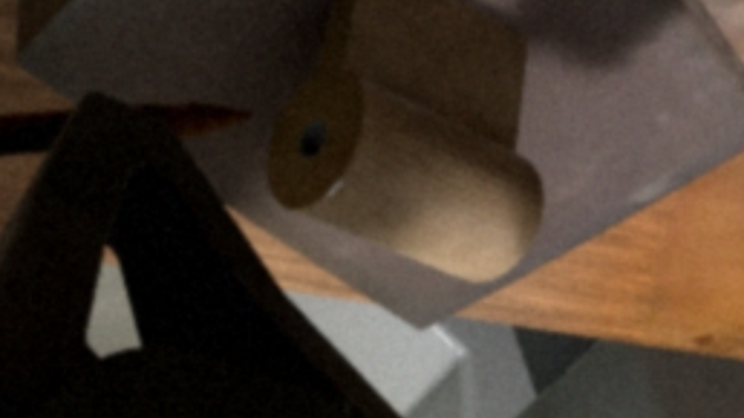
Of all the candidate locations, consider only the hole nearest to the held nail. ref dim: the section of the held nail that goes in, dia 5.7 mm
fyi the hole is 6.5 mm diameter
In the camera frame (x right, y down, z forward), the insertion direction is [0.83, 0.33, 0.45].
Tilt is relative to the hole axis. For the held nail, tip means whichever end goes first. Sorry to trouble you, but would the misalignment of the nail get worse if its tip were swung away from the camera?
Yes

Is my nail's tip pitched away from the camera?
Yes.

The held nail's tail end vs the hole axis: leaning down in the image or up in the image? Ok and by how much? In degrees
down, 17°

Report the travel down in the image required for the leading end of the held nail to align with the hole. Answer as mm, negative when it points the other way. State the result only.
-1

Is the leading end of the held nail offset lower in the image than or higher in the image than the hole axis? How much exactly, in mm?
lower, 1 mm

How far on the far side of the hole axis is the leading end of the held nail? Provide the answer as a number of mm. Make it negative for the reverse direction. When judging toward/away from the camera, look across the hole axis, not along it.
2

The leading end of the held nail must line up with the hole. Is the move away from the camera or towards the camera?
towards
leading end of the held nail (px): (248, 115)
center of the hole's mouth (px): (312, 138)
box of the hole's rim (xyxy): [300, 120, 325, 157]
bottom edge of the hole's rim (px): (304, 156)
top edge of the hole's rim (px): (320, 121)
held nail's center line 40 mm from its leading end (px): (76, 128)
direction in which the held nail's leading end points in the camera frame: [0.67, -0.07, 0.74]

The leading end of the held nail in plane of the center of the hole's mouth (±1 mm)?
no
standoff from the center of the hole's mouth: 12 mm
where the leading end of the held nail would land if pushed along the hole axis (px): (304, 139)
